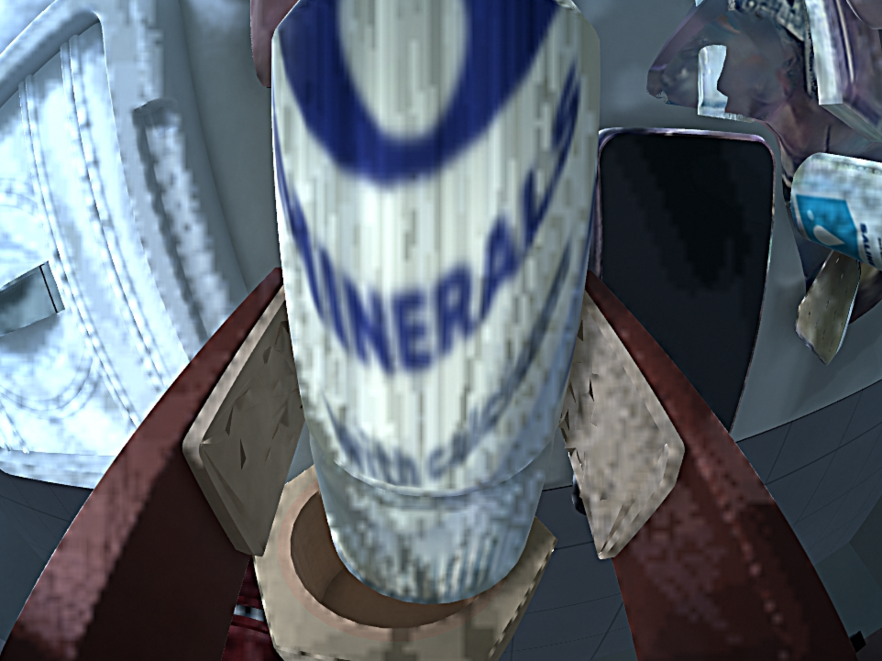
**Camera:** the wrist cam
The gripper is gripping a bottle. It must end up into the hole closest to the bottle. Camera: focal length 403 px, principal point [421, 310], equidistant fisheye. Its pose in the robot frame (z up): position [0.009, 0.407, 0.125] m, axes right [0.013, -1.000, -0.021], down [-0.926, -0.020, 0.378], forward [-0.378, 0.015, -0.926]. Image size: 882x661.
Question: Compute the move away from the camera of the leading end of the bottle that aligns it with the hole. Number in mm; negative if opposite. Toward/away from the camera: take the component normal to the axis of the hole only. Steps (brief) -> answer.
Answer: Leading end at [429, 523], hole at [394, 535]
Gap along the axis ≈ 0.4 mm
Pushed straight in, it lands at [429, 524]
Its miss has a component of 10.2 px away from the camera
Scale that way ≈ 3.55 px/mm
Offset = 10.2 / 3.55 = 2.9 mm
Answer: -2.9
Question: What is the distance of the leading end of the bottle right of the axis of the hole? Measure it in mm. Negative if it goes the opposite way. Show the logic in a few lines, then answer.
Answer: Leading end at [429, 523], hole at [394, 535]
Gap along the axis ≈ 0.4 mm
Pushed straight in, it lands at [429, 524]
Its miss has a component of 34.9 px right
Scale that way ≈ 4.64 px/mm
Offset = 34.9 / 4.64 = 7.5 mm
Answer: 7.5
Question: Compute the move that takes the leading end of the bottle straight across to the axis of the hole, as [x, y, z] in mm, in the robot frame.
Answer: [0.0, 7.4, 3.2]
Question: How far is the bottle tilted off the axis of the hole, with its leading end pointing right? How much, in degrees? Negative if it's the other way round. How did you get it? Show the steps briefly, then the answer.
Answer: Leading end at [429, 523]
50 mm back along its center line: [433, 311]
If it were straight, that would be at [437, 310]
The difference has a component of 3.7 px left
At about 6.68 px/mm, that's 3.7 / 6.68 = 0.6 mm
Its tail end leans asin(0.6 / 50) = 1° that way, so its leading end points right
Answer: 1
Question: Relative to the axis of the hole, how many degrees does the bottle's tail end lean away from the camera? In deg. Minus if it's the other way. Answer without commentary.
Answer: 0
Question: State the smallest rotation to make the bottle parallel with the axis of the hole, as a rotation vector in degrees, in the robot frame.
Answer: [0, 0, -1]
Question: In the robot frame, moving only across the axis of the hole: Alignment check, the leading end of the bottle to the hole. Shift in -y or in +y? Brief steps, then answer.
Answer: Move right ≈ -7.5 mm, along [0.00, -1.00, -0.04]
Move away from the camera ≈ -2.9 mm, along [0.00, 0.04, -1.00]
y: -7.5 × -1.0 + -2.9 × 0.04 = 7.4 mm
Answer: +y
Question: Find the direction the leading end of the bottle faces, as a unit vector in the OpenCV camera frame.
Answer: [0.00, 0.92, 0.39]
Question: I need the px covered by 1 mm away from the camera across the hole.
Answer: 3.6
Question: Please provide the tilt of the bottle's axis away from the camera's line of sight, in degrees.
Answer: 37 deg
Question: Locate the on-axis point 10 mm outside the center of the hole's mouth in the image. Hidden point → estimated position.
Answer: [393, 506]
